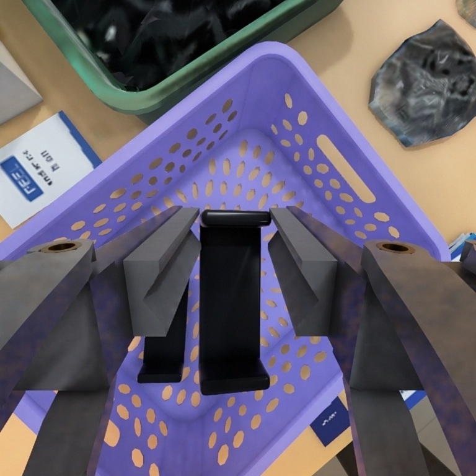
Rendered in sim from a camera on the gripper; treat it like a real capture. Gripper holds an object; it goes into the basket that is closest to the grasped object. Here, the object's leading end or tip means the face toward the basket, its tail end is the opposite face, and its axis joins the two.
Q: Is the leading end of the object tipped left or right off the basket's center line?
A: Left
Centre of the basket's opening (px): (227, 285)
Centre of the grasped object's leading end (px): (229, 291)
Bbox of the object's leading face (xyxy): [198, 213, 259, 370]
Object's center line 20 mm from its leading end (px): (236, 300)
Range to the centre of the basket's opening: 14.1 cm
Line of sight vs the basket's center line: 11°
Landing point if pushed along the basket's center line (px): (227, 286)
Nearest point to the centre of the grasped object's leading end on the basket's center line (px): (230, 290)
